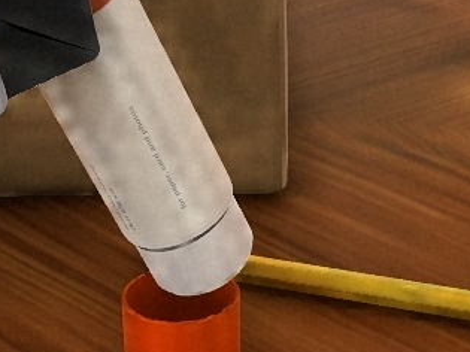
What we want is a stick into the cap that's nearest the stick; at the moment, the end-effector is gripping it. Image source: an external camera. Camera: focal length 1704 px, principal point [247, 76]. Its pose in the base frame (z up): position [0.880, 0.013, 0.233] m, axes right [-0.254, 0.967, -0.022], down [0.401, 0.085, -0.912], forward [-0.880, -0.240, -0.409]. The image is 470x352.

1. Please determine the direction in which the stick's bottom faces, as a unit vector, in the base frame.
[-0.27, 0.30, -0.92]

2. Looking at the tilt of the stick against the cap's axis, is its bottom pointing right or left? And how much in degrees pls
21 deg right

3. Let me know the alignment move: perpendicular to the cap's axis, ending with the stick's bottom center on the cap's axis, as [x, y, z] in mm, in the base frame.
[0.6, -6.7, 0.0]

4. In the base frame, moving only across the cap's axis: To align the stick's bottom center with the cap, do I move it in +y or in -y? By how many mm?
6.7 mm -y

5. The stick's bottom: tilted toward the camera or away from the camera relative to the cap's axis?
away

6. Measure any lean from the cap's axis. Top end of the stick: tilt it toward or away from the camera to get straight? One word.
away
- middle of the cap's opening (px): [180, 294]
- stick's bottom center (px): [207, 263]
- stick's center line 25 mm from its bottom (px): [164, 185]
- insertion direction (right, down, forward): [0.02, 0.91, 0.41]
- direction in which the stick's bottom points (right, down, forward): [0.37, 0.75, 0.54]
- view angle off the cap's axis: 59 deg
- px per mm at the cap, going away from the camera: 2.2
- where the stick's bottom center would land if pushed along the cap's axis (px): [209, 296]
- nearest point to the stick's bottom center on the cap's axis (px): [179, 261]
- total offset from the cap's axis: 6.8 mm
